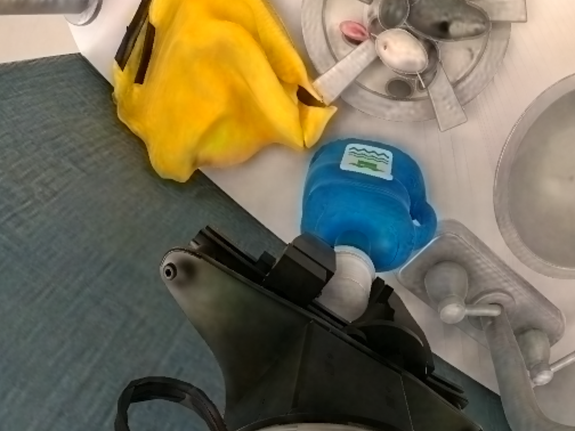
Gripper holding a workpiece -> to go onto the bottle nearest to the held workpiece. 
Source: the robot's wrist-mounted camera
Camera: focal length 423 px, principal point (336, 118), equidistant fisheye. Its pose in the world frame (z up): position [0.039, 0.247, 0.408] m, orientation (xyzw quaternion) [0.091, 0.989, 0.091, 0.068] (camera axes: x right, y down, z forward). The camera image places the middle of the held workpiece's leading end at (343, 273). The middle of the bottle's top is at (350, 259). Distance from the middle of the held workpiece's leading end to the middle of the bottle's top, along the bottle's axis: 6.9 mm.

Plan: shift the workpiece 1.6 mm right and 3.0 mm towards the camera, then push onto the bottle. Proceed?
Not yet. Tilt the workpiece's rear end 2 degrees left and 9 degrees away from the camera, pivoting on its leading end. Then make that move, and slide it straight on.
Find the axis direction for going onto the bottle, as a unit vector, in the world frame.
[0.00, 0.00, -1.00]
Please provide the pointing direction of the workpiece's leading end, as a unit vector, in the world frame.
[0.09, 0.13, -0.99]
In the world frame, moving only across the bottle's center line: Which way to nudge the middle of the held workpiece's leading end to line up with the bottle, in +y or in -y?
-y
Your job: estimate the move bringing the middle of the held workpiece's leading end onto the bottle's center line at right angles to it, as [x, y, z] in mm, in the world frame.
[-2.6, -2.3, 0.0]
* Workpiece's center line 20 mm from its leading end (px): (341, 296)
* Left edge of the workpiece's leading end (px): (312, 268)
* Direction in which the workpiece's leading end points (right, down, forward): [0.06, -0.05, 1.00]
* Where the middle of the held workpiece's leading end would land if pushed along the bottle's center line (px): (345, 264)
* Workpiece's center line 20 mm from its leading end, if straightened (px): (337, 302)
